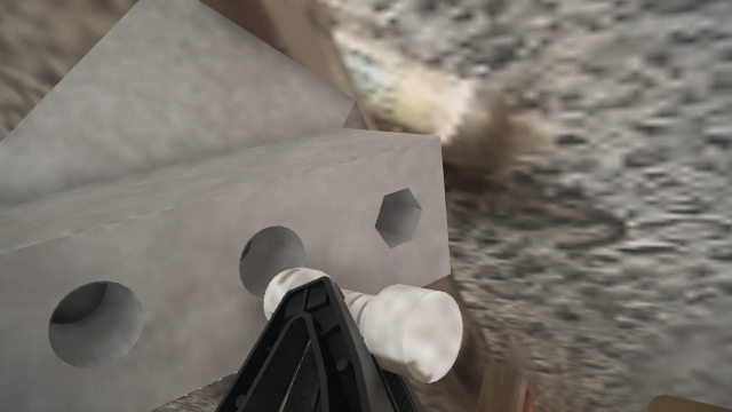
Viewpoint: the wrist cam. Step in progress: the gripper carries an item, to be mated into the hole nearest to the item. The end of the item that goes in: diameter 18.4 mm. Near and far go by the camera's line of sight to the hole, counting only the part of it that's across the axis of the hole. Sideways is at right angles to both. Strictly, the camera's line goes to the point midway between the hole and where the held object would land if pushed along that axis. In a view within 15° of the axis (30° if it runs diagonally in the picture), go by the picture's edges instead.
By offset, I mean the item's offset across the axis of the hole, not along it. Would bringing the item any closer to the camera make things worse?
No
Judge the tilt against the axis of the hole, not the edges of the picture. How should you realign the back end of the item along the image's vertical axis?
Tilt it down
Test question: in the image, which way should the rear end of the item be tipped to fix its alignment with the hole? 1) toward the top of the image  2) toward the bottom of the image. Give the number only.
2
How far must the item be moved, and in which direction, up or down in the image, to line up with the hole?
7 mm up
